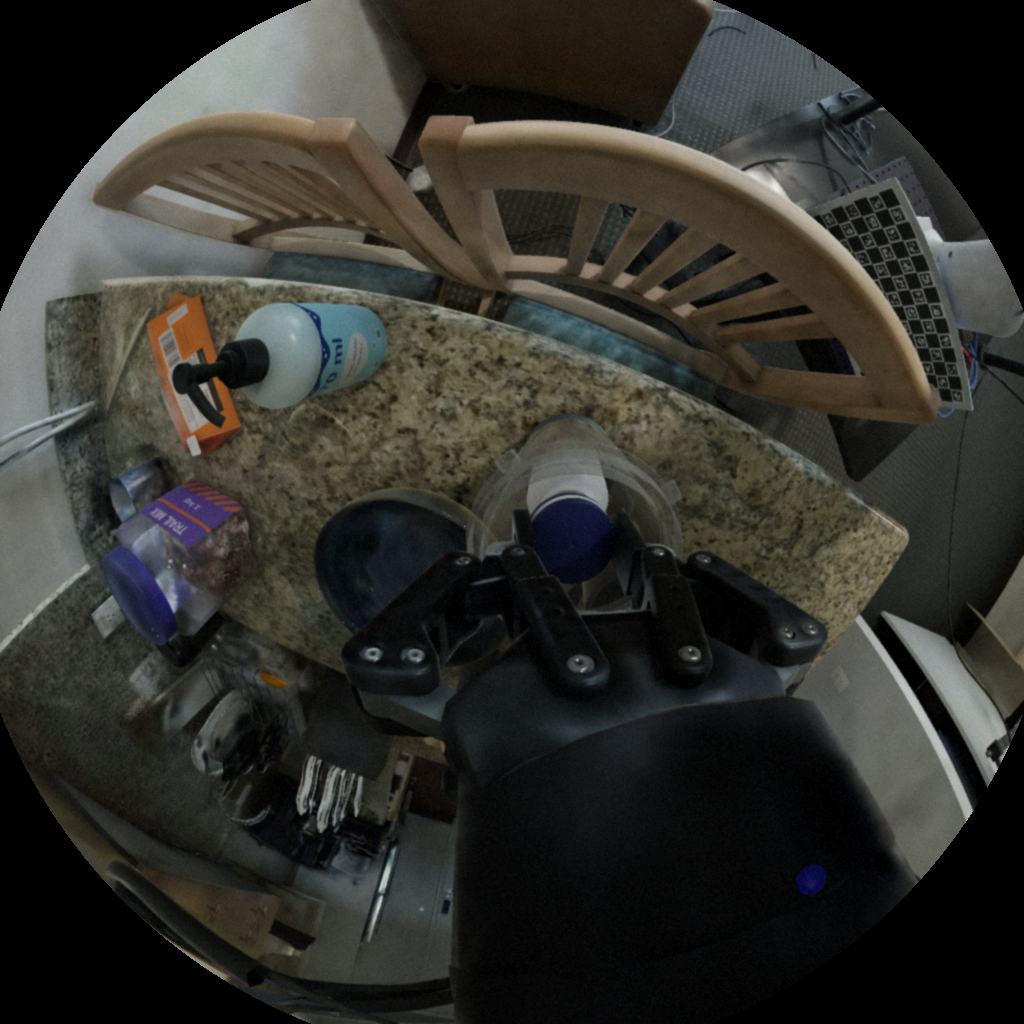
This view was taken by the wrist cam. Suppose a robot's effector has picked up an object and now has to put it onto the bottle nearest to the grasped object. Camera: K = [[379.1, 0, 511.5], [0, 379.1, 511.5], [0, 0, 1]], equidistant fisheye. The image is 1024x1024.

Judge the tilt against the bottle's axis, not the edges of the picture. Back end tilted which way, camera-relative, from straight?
Toward the camera.
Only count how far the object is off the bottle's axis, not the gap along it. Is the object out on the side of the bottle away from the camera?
No
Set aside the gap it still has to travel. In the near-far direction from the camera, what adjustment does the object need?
Move it farther from the camera.
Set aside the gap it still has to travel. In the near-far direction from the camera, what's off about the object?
It's too near the camera.
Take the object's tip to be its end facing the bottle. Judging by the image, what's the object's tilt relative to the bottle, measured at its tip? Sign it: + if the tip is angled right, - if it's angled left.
-8°
